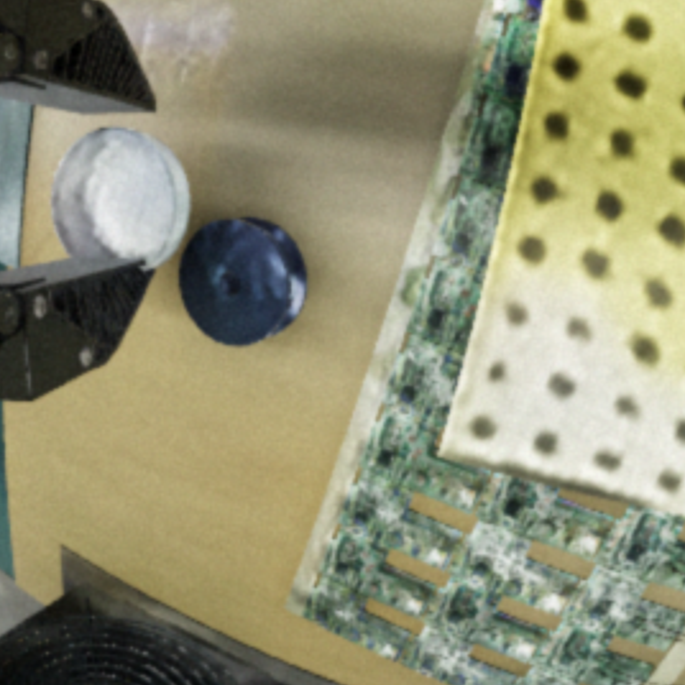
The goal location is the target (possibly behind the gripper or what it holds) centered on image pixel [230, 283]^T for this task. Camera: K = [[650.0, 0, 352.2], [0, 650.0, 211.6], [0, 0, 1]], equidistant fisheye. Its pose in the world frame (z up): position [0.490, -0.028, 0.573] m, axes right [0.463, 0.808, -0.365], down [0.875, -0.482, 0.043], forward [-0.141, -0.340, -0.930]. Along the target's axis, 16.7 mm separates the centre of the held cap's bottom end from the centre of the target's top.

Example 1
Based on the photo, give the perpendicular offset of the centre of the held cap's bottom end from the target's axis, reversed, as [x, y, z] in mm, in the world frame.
[36.6, 12.1, 0.0]
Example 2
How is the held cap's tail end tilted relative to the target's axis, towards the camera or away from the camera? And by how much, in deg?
Towards, 10°
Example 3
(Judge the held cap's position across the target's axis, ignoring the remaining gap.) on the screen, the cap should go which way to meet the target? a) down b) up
a
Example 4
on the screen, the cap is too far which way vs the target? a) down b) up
b
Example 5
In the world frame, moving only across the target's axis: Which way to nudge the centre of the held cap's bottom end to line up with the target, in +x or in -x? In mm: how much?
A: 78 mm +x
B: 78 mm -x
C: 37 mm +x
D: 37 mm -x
C
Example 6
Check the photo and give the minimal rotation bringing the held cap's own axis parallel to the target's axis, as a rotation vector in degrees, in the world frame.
[9, -5, 0]
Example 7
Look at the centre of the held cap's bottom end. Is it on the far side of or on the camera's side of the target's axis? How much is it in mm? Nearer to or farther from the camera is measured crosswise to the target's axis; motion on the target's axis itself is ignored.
Far side, 24 mm
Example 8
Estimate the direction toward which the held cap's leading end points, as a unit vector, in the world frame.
[-0.09, -0.15, -0.98]
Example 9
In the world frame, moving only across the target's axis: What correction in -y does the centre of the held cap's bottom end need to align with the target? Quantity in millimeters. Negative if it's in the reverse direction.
-12
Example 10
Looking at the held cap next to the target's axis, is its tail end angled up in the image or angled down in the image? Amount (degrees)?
Down, 2°
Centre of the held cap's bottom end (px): (124, 202)
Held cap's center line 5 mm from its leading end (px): (116, 203)
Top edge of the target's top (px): (220, 219)
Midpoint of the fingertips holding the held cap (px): (123, 202)
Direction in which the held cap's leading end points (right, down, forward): [0.20, -0.05, 0.98]
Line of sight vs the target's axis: 33°
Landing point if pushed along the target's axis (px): (157, 201)
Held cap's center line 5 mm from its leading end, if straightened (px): (113, 203)
